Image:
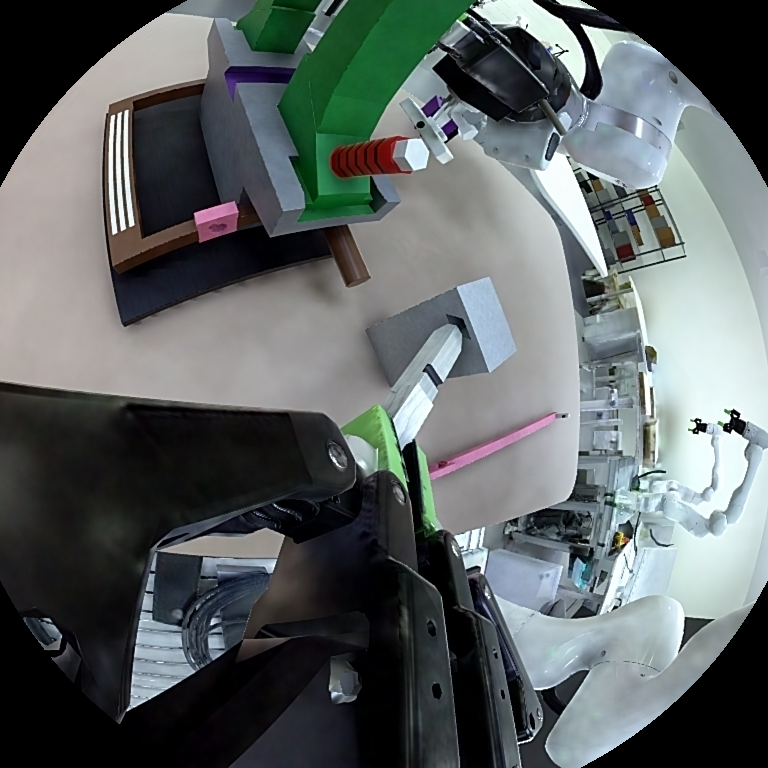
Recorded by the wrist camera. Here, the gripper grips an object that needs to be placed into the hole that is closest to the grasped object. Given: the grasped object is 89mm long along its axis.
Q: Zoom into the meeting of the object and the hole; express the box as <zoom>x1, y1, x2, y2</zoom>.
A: <zoom>330, 280, 480, 430</zoom>
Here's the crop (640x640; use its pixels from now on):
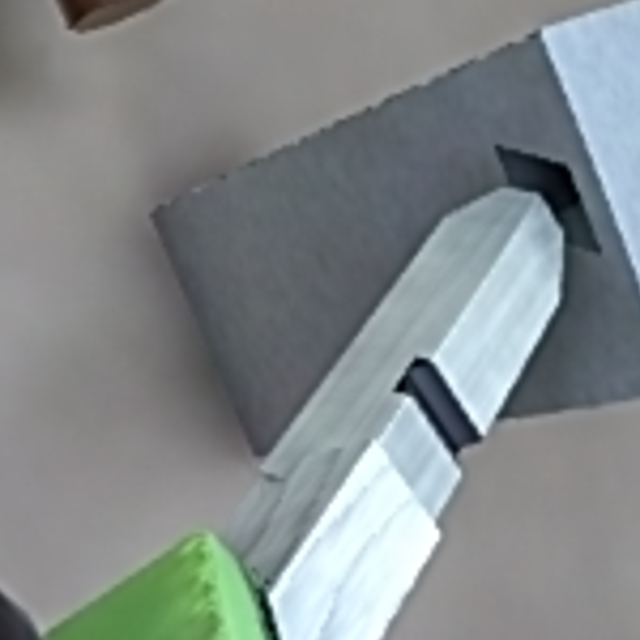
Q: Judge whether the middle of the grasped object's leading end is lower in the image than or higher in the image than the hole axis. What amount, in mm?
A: lower, 0.5 mm
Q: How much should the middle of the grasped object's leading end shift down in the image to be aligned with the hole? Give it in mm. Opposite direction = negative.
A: -0.5
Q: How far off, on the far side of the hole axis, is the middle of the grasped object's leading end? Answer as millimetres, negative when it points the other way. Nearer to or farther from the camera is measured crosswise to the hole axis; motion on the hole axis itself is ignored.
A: 0.2
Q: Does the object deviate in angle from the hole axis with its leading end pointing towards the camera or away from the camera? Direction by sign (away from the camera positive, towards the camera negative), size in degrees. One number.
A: 8
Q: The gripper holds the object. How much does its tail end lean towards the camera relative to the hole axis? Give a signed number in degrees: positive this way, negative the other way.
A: 8
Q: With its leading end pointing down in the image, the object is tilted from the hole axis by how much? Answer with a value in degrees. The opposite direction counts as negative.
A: -17
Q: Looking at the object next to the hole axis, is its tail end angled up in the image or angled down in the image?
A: down
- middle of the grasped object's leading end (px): (533, 210)
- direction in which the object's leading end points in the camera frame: [0.49, -0.63, 0.61]
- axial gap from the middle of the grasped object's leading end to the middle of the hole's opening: 3.4 mm
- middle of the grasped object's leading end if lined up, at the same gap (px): (532, 206)
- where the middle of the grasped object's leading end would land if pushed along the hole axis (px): (548, 202)
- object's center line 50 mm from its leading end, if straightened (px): (246, 358)
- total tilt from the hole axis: 19 deg
